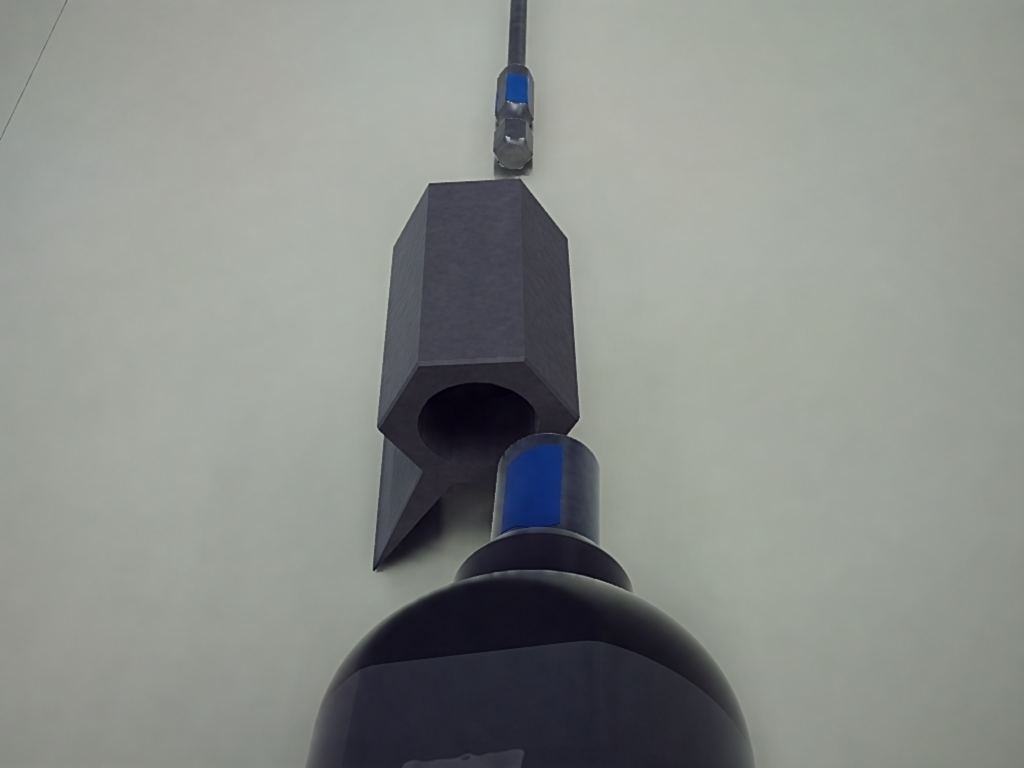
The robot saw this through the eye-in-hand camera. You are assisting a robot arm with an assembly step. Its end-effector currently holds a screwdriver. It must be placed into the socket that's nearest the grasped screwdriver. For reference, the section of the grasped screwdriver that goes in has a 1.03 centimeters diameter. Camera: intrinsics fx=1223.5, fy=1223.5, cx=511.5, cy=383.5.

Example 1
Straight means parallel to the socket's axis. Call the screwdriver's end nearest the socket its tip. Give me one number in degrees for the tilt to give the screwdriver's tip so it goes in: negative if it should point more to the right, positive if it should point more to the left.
+4°
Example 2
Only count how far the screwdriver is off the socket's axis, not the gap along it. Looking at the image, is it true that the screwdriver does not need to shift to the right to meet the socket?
Yes
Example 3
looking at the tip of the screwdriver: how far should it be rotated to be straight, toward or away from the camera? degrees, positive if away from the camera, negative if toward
-7°
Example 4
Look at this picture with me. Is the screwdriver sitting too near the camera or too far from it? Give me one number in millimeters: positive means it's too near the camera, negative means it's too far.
+11.4 mm
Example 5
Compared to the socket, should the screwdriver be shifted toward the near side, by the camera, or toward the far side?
Toward the far side, 11.4 mm.
